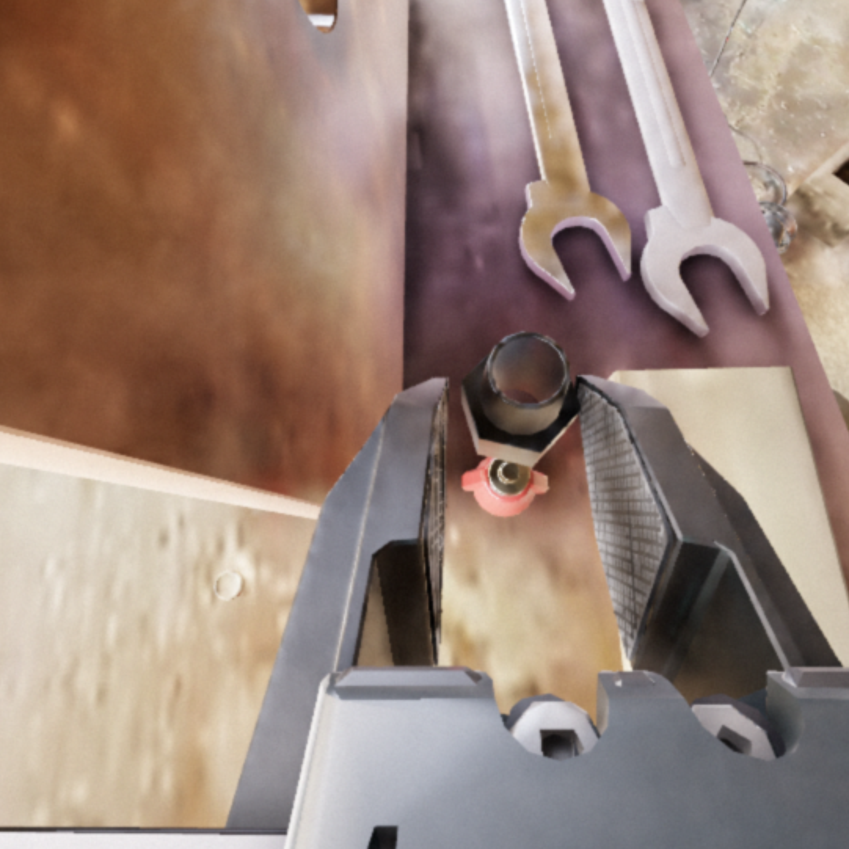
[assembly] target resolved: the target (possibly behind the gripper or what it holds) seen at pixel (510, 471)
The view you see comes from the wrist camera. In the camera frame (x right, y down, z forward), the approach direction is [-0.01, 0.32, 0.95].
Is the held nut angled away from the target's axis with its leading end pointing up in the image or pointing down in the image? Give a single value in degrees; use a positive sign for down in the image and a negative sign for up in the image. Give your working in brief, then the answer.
Leading end at (514, 415)
30 mm back along its center line: (528, 369)
If it were straight, that would be at (529, 368)
The difference has a component of 0.2 px down in the image
At about 5.34 px/mm, that's 0.2 / 5.34 = 0.0 mm
Its back end leans asin(0.0 / 30) = 0° that way
Final answer: 0
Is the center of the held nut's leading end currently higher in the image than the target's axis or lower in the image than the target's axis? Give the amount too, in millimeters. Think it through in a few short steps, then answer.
Leading end at (514, 415), target at (510, 471)
Gap along the axis ≈ 14.3 mm
Pushed straight on, it lands at (509, 431)
Its miss has a component of 40.3 px up in the image
Scale that way ≈ 3.89 px/mm
Offset = 40.3 / 3.89 = 10.4 mm
Final answer: 10.4 mm higher
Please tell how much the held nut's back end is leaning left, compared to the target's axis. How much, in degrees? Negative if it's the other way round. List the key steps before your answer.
Leading end at (514, 415)
30 mm back along its center line: (528, 369)
If it were straight, that would be at (529, 368)
The difference has a component of 1.2 px left
At about 5.71 px/mm, that's 1.2 / 5.71 = 0.2 mm
Its back end leans asin(0.2 / 30) = 0° that way
Final answer: 0
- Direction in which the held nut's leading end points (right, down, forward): [0.00, 0.32, 0.95]
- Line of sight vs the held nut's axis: 17°
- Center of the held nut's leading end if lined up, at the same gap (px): (515, 460)
